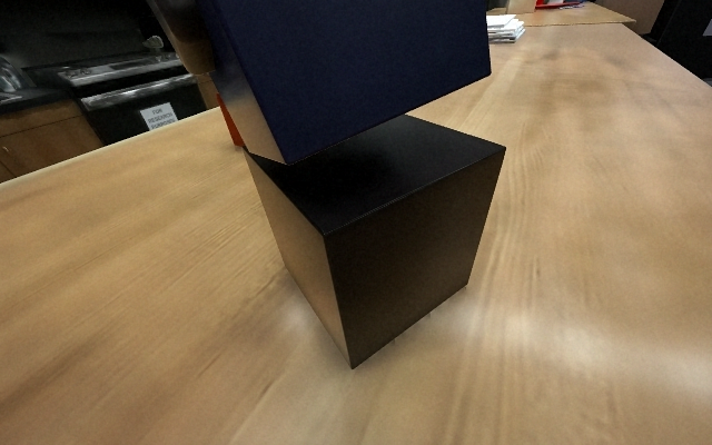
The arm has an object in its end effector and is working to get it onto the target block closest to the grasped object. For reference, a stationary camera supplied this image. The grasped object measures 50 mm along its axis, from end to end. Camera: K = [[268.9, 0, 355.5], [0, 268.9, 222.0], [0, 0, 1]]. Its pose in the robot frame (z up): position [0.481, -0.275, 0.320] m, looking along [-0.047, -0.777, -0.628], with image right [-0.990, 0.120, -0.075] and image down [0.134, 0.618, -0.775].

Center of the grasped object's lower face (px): (348, 121)
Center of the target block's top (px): (361, 145)
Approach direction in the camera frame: [0.07, 0.77, 0.63]
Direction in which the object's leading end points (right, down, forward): [0.32, 0.84, 0.43]
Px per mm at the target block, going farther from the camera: 1.2
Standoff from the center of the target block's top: 13.4 mm
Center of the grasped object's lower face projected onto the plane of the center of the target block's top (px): (352, 166)
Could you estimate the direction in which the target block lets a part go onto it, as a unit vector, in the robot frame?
[0.00, 0.00, -1.00]
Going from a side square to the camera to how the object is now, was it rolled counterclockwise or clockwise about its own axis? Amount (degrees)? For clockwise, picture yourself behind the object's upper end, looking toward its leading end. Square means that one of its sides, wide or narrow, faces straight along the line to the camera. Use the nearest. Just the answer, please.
Counterclockwise, 26°
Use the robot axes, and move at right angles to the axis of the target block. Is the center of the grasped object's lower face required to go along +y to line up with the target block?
No
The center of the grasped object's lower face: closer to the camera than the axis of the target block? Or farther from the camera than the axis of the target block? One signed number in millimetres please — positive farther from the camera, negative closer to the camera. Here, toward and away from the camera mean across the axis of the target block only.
-15.2
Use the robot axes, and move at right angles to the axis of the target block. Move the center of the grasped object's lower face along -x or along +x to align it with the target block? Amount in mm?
-x, 4.6 mm
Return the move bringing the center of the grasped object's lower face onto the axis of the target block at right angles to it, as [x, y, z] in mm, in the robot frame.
[-4.6, -14.8, 0.0]
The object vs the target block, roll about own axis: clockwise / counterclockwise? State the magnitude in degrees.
Clockwise, 3°
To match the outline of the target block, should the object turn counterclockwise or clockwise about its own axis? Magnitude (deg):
Counterclockwise, 3°
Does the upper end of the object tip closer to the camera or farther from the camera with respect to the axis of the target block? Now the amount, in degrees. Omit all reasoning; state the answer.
Farther, 12°
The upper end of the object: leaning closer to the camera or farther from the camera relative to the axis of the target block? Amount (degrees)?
Farther, 12°
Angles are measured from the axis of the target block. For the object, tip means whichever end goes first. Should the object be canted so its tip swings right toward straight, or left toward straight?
Left
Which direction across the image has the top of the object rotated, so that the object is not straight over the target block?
Left
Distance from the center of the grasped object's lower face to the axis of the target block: 15.5 mm
